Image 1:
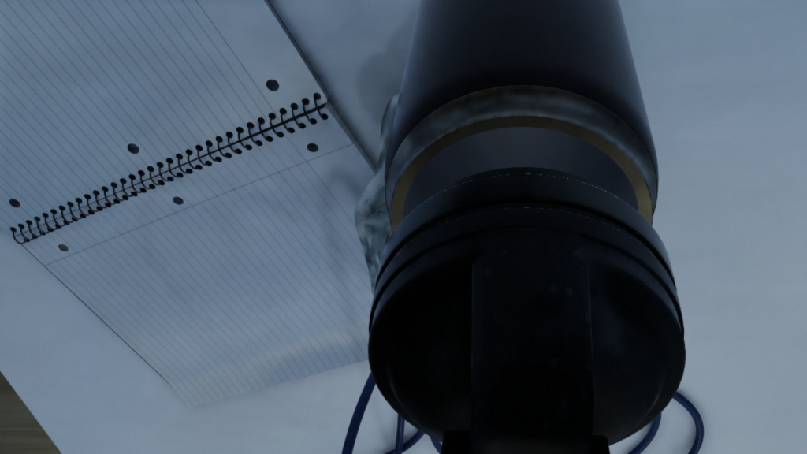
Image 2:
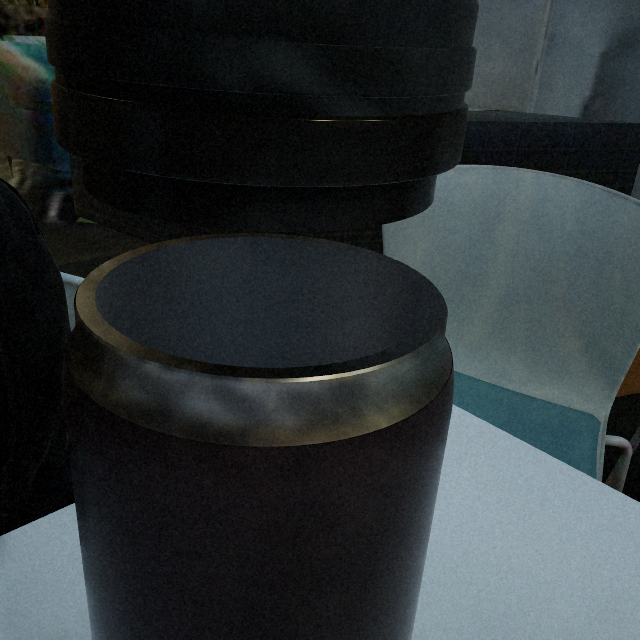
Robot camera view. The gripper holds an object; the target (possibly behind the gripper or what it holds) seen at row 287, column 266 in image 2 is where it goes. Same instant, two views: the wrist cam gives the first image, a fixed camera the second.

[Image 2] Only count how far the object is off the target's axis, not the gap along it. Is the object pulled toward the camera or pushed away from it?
pushed
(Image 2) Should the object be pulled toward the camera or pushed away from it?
pulled
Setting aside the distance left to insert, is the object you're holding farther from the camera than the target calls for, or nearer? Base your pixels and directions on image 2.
Farther
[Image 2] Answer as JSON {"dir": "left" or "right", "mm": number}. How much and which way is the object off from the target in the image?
{"dir": "left", "mm": 1.2}
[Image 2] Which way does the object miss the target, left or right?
left
